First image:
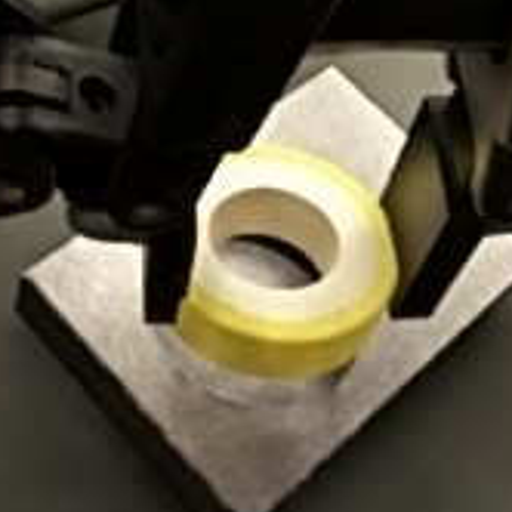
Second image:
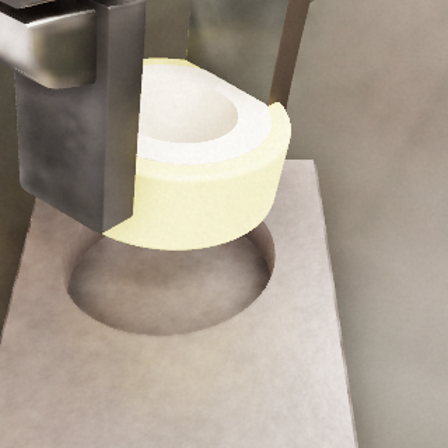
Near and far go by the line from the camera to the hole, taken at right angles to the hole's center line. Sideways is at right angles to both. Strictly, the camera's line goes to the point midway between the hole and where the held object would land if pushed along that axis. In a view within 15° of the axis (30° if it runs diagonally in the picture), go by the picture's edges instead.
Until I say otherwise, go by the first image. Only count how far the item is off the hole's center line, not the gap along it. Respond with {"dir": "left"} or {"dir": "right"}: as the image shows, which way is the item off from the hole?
{"dir": "left"}
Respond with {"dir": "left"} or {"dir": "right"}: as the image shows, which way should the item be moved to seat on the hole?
{"dir": "right"}
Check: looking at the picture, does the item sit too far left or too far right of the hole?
Too far left
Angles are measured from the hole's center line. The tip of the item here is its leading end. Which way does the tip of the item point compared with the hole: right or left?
Right
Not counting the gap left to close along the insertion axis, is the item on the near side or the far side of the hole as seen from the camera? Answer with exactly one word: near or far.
near
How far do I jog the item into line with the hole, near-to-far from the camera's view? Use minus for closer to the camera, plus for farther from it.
+4.1 mm
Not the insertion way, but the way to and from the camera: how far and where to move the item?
4.1 mm farther from the camera
